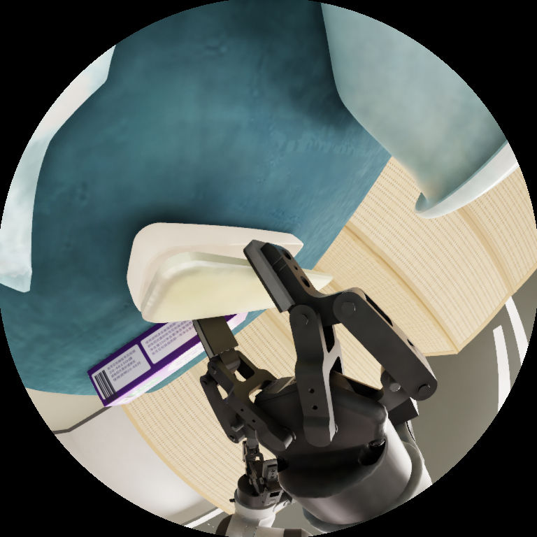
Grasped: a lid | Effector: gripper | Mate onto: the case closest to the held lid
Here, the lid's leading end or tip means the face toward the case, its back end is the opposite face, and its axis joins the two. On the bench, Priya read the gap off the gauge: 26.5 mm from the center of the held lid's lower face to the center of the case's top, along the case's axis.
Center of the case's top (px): (253, 265)
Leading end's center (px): (274, 287)
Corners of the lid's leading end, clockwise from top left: (170, 243), (333, 273), (300, 298), (135, 315)
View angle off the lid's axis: 73 deg
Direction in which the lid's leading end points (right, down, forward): [-0.47, -0.79, 0.39]
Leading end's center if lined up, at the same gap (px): (274, 288)
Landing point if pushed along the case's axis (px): (253, 265)
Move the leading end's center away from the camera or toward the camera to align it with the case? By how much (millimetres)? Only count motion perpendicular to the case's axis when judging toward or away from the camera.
Hard to tell from this view: probably between 8 mm toward and 3 mm away. I'd look again from closer, or from another side.
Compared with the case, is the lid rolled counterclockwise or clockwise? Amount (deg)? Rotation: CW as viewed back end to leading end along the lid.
Clockwise, 3 deg
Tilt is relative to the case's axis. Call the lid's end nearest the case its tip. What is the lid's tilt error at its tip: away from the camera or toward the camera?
The tip is off by 7° away from the camera.
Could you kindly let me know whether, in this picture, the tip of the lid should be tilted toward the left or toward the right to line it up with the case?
The tip should be tilted toward the left.
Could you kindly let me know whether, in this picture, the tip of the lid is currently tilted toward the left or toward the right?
The tip is tilted toward the right.
